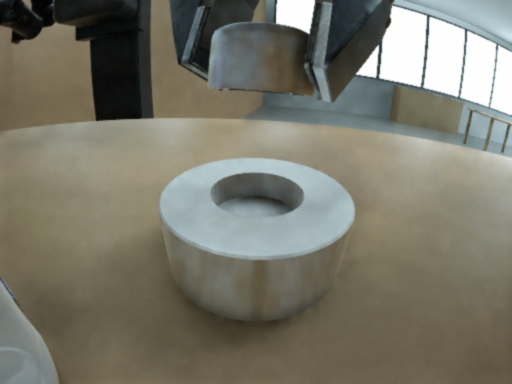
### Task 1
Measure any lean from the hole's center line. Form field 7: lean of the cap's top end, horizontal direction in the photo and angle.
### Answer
Right, 3°
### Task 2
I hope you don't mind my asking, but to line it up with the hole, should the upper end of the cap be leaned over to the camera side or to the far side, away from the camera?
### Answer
Camera side
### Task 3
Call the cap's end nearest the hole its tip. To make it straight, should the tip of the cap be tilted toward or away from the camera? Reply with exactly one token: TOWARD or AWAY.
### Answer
AWAY
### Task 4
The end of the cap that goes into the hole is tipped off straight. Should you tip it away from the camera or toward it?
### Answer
away
